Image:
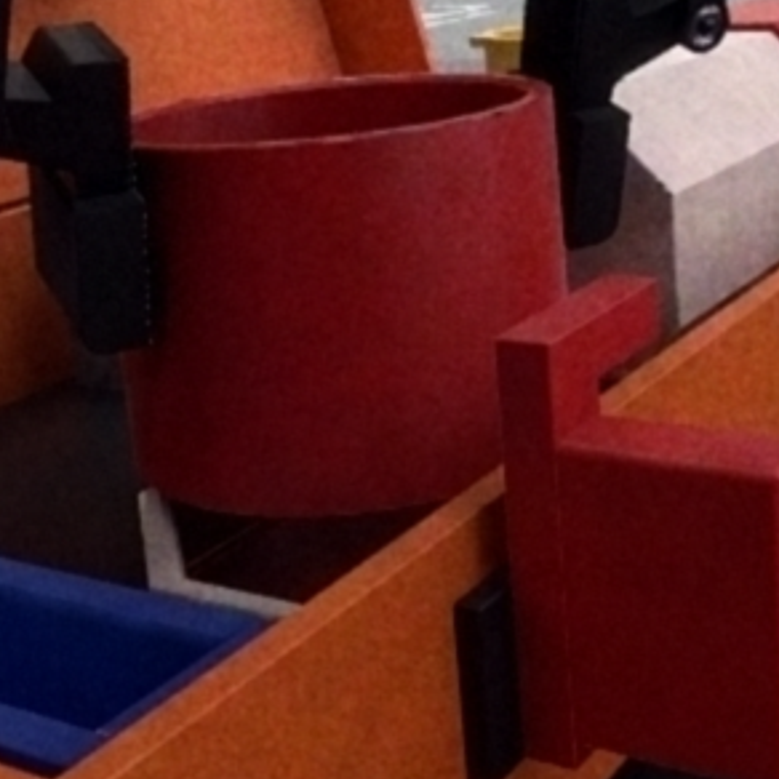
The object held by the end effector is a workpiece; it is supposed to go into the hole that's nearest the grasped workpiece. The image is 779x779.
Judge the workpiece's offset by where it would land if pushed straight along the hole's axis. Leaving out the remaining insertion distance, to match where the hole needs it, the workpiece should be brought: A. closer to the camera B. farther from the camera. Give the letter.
A
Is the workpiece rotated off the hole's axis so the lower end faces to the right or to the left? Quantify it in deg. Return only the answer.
Right, 1°
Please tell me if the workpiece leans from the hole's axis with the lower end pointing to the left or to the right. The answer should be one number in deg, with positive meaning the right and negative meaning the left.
1
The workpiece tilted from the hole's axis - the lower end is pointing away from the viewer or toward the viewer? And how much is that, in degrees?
0°
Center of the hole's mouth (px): (423, 490)
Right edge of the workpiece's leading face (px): (574, 407)
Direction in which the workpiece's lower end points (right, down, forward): [0.09, 0.97, 0.21]
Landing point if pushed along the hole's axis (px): (359, 453)
